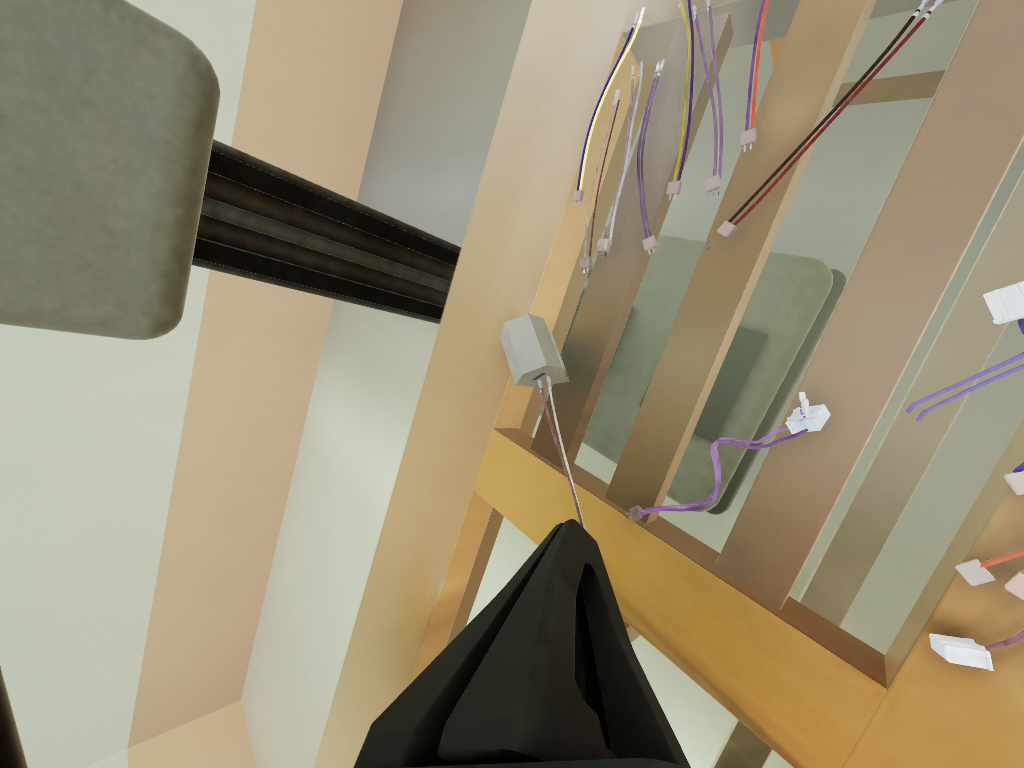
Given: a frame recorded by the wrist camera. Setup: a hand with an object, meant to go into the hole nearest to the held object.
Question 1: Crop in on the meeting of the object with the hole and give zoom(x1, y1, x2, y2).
zoom(490, 330, 600, 440)
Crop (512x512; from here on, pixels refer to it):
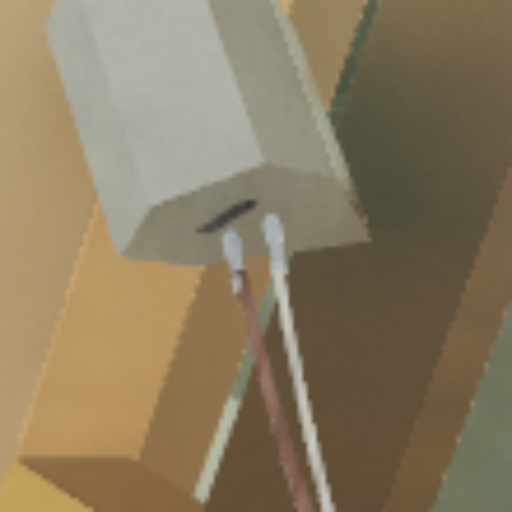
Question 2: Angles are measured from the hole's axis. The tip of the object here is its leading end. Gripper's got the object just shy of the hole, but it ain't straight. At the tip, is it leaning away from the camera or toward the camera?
Away
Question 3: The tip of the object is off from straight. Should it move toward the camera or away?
toward
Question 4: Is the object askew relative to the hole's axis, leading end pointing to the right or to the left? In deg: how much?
Right, 5°
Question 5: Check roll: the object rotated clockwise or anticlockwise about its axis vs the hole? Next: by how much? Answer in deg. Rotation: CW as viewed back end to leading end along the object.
Unclear from this view: somewhere between 44° clockwise and 8° clockwise. A closer look or another angle would help.
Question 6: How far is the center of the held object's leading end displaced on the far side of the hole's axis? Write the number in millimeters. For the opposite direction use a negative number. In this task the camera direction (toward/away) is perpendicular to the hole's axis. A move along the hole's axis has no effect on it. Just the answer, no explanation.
-5.7
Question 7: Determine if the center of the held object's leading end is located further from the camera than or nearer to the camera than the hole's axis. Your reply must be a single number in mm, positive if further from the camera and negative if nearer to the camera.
-5.7
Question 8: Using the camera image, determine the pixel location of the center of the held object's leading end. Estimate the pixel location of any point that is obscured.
x=249, y=224
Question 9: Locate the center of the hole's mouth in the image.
x=226, y=217
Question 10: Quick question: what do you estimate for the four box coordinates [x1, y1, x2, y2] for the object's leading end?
[222, 209, 276, 239]
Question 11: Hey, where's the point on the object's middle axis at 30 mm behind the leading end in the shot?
x=308, y=470
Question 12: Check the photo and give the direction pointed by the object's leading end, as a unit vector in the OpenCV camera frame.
[-0.13, -0.76, 0.63]
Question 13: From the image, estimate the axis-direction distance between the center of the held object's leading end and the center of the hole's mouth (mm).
3.7 mm
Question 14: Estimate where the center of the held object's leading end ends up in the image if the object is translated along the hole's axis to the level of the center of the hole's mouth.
x=238, y=192
